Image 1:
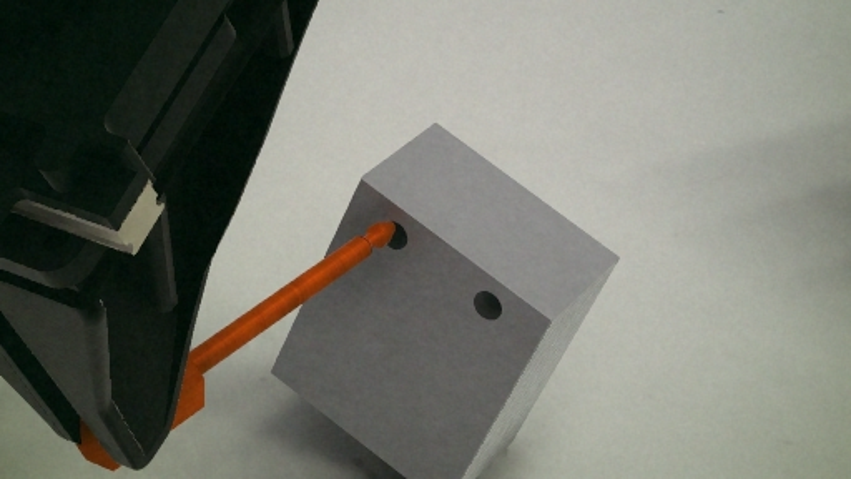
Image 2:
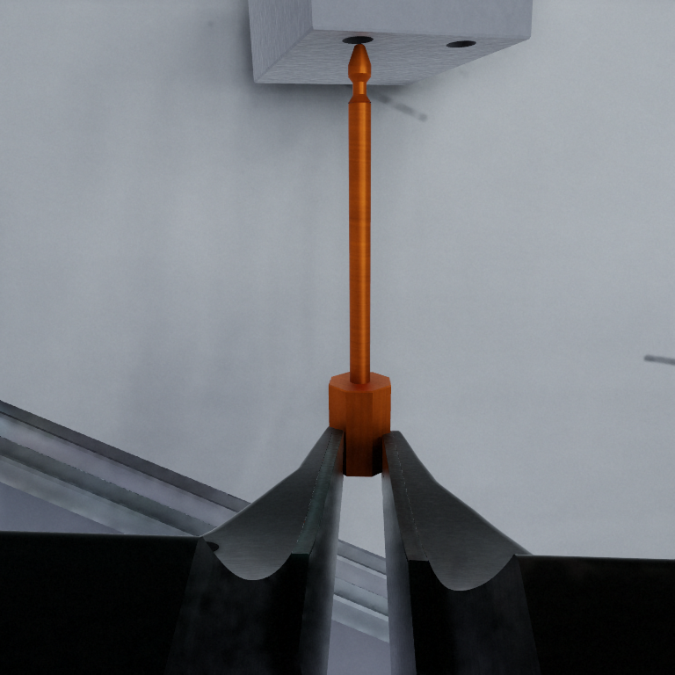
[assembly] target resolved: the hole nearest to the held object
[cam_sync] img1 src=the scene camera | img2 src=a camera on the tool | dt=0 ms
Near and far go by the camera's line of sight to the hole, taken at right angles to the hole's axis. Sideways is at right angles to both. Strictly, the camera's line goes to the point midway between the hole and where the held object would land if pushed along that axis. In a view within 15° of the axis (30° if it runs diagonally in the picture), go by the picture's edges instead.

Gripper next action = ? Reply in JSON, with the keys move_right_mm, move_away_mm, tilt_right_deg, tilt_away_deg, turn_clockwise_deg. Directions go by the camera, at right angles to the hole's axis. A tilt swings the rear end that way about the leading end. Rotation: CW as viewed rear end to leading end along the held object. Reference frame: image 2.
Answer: {"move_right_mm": -0.4, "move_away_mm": 3.1, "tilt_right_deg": 2, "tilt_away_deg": 1, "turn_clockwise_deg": 0}
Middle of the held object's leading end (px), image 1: x=391, y=225
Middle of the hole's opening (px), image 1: x=393, y=235
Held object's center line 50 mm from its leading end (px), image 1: x=252, y=323
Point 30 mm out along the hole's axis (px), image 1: x=316, y=295
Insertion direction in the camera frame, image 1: [0.51, -0.41, 0.75]
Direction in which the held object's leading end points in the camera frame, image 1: [0.53, -0.39, 0.75]
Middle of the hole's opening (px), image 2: x=357, y=40
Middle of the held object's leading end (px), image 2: x=359, y=44
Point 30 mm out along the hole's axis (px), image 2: x=361, y=183
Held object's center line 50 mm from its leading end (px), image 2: x=359, y=279
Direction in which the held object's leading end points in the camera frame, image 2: [-0.01, -0.97, -0.25]
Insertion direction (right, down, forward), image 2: [-0.04, -0.96, -0.27]
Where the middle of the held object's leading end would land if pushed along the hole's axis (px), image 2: x=359, y=36
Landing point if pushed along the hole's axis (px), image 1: x=395, y=222

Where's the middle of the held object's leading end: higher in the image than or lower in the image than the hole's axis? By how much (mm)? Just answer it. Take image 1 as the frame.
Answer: Higher, 2 mm

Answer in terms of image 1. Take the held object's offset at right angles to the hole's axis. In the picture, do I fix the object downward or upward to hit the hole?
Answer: Fix it downward in the picture.
